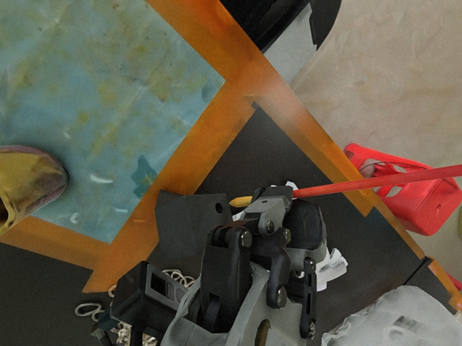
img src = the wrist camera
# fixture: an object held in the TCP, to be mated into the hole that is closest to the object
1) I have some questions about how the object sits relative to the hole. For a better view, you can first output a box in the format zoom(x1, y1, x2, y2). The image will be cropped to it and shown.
zoom(180, 140, 280, 240)
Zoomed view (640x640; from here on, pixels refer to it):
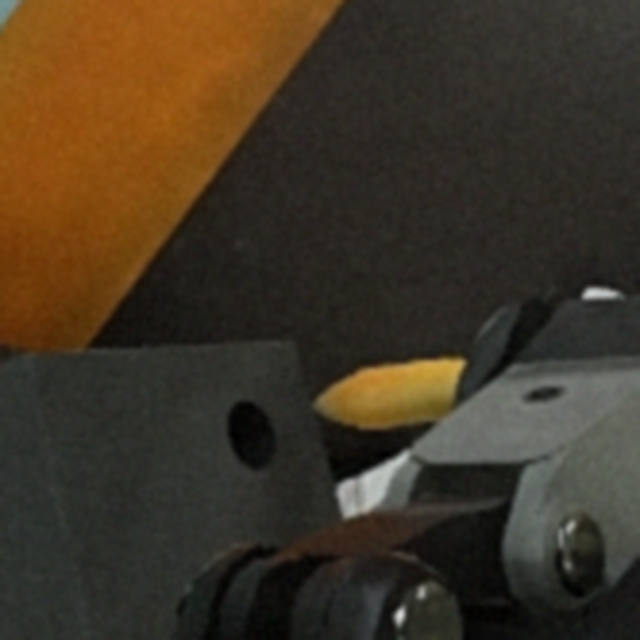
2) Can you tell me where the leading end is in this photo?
(313, 406)
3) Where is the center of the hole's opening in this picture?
(252, 435)
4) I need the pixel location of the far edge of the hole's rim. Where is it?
(273, 427)
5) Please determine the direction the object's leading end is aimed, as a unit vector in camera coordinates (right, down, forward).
[-0.79, 0.21, 0.57]
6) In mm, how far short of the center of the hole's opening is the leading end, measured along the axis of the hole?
5.9 mm
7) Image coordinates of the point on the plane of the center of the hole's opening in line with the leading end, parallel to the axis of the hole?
(285, 417)
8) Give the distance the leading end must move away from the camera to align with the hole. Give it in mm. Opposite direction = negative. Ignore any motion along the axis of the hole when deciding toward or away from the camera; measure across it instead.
-9.9
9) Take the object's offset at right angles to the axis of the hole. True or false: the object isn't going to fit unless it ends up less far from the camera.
True
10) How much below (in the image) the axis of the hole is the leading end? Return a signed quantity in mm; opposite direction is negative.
-0.8
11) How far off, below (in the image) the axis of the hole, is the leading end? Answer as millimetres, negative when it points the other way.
-0.8
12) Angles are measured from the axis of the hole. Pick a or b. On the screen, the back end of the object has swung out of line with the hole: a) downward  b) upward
a
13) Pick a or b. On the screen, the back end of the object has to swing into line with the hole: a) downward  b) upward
b
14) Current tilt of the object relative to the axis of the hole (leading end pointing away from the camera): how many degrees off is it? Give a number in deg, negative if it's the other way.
3
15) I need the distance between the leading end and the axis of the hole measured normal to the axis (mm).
10.0
